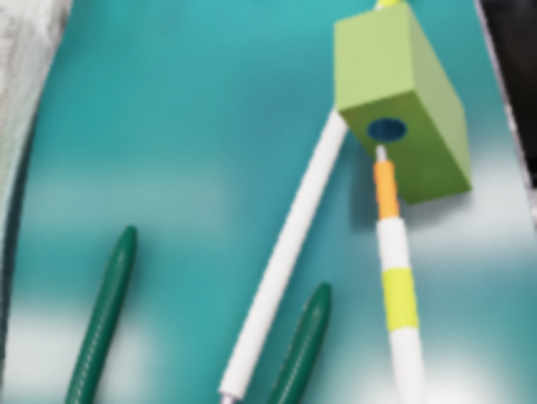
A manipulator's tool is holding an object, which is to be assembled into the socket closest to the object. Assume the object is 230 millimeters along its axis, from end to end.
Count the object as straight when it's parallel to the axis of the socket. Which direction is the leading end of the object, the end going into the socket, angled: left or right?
left

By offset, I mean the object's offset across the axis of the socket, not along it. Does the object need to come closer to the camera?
Yes.

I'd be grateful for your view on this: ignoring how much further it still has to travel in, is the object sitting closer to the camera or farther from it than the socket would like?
farther

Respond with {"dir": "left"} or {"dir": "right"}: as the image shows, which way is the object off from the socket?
{"dir": "left"}
